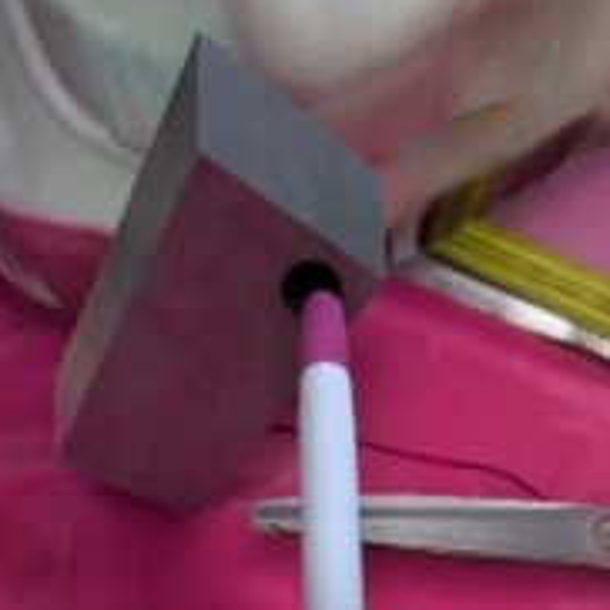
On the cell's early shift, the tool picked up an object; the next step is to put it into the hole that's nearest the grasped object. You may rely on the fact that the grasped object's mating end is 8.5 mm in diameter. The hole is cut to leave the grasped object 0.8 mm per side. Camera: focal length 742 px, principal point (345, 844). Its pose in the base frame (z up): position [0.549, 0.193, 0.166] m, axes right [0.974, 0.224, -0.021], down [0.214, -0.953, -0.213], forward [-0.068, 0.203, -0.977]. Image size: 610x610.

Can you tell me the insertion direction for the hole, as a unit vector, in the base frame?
[-0.26, 0.96, 0.00]

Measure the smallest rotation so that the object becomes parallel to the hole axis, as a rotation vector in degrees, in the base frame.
[0, 0, 0]

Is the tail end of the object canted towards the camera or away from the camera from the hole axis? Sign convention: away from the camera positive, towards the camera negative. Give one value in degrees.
0

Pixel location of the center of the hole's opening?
(311, 290)

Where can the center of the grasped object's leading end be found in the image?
(321, 301)

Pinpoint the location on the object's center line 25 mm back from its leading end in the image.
(326, 424)

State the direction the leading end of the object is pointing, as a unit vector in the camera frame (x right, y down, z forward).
[-0.04, -0.98, 0.21]

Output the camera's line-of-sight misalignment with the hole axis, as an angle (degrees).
41

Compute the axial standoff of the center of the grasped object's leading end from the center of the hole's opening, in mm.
2.7
